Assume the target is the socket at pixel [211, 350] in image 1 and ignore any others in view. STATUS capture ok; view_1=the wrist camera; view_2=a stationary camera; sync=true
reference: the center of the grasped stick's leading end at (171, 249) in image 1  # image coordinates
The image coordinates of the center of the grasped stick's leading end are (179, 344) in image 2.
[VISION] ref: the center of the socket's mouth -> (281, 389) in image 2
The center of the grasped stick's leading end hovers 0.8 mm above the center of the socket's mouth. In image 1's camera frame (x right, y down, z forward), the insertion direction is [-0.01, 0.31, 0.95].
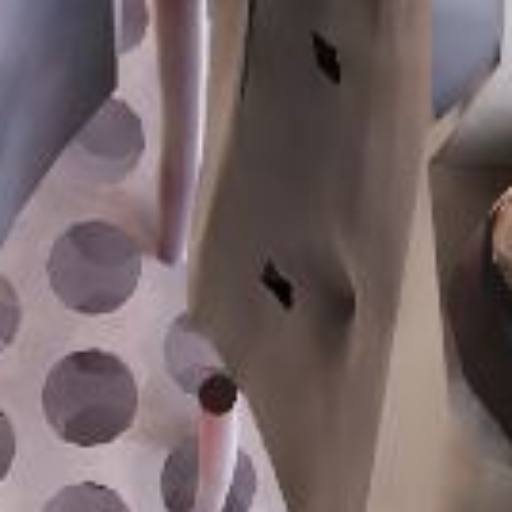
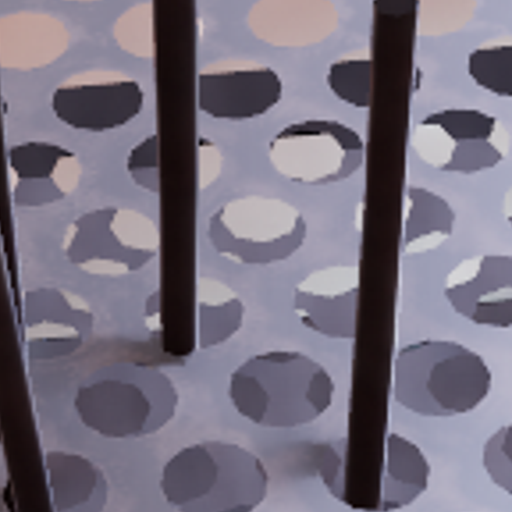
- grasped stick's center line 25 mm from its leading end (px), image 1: (167, 173)
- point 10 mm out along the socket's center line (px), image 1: (212, 333)
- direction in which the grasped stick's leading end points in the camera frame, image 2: [0.16, 0.63, 0.76]
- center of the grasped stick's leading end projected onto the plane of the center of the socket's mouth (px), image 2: (179, 351)
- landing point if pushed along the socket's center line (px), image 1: (171, 251)
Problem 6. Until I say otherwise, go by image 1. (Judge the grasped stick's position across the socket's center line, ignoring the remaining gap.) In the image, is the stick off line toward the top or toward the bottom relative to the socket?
Toward the top
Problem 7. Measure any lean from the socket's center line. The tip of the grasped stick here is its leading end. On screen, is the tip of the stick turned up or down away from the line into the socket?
down
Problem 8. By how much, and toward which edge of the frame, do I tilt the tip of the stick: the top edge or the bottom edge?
3° toward the top edge
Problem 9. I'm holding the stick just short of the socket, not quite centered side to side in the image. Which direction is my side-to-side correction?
Rightward.
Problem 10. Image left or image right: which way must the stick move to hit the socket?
Image right
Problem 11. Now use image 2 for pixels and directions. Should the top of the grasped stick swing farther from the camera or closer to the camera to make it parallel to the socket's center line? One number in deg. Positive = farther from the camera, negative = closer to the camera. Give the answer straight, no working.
-2
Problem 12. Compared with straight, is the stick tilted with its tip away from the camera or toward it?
It's tilted with its tip toward the camera.
